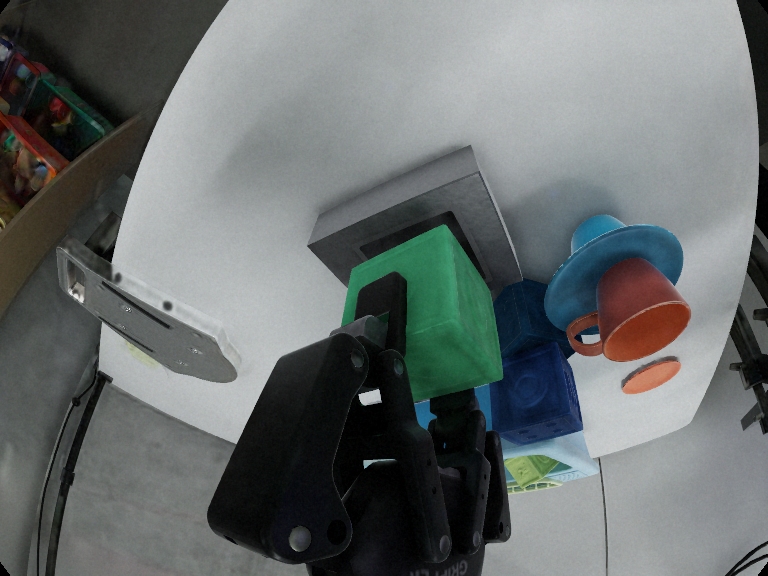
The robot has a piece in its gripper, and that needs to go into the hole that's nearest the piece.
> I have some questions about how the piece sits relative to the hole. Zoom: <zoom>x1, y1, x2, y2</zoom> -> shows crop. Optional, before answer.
<zoom>240, 150, 520, 430</zoom>
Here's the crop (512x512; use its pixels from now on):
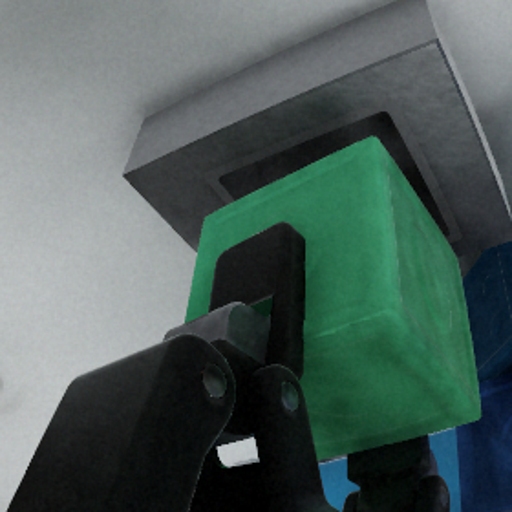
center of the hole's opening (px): (339, 207)
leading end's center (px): (335, 236)
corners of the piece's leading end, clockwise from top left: (201, 214), (375, 130), (458, 256), (305, 313)
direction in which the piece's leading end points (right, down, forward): [0.06, -0.74, 0.66]
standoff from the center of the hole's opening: 20.6 mm
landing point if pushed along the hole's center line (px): (335, 186)

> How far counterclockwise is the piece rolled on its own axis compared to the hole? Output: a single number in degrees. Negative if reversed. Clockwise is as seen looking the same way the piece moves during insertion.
+4

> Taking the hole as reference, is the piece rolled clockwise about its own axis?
no

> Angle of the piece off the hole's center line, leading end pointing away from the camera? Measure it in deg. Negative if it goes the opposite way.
0

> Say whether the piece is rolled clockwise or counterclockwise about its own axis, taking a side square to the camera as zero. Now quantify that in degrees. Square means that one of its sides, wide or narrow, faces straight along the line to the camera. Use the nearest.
29° counterclockwise

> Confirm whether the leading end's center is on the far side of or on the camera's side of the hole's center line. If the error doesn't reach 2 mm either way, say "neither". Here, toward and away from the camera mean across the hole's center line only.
camera's side
